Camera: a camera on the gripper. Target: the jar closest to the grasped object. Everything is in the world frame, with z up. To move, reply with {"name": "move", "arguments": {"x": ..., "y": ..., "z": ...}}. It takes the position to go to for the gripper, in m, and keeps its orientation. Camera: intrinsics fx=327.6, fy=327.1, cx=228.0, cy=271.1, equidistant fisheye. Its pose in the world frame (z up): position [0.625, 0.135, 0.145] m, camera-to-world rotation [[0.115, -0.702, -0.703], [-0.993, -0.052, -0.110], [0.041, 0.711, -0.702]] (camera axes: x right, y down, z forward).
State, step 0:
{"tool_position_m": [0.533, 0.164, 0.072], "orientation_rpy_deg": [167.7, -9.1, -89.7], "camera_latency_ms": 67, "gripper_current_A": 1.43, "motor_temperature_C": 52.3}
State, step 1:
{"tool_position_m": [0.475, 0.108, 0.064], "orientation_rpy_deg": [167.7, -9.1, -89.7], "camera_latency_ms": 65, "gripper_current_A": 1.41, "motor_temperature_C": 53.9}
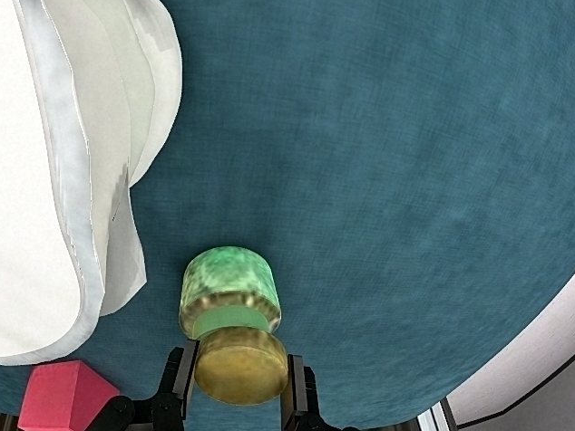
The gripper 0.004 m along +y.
{"name": "move", "arguments": {"x": 0.475, "y": 0.112, "z": 0.064}}
